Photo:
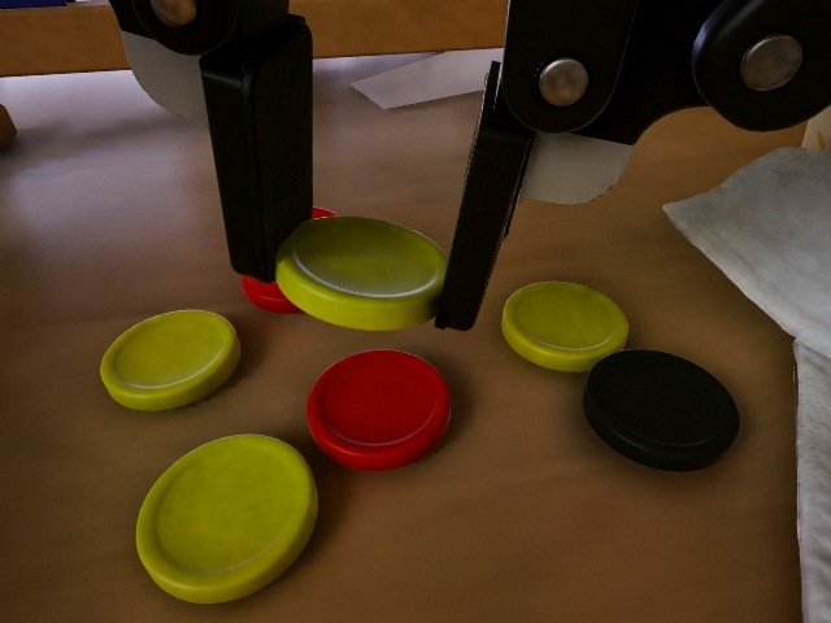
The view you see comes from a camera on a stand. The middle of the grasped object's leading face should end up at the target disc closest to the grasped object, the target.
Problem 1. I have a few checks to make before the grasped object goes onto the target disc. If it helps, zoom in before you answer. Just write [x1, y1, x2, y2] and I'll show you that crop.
[230, 150, 590, 510]
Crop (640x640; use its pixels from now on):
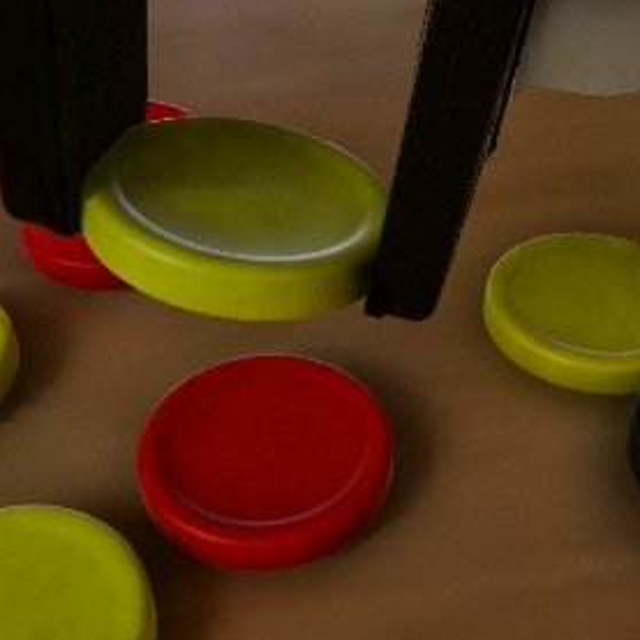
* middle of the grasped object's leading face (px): (238, 231)
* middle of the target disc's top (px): (264, 437)
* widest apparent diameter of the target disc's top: 257 px
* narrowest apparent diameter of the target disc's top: 191 px
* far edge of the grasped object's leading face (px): (231, 159)
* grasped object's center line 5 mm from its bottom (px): (245, 189)
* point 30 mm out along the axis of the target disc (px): (247, 240)
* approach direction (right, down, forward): [0.02, 0.78, 0.62]
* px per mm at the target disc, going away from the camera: 6.0
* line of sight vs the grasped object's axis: 59°
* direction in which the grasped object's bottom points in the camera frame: [-0.18, 0.81, 0.55]
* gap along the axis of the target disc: 0.031 m
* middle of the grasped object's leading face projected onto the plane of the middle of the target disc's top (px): (258, 438)
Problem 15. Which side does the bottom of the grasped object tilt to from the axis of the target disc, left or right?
left
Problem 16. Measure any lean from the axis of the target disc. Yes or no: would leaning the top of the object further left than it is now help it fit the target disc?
yes
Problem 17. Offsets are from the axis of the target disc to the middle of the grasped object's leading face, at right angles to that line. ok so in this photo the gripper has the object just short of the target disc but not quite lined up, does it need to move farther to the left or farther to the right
farther to the right
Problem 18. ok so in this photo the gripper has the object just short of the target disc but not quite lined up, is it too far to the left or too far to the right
too far to the left
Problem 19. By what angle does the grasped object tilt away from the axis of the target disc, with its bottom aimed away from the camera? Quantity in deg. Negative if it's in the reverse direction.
-3
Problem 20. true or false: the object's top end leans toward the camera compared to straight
false
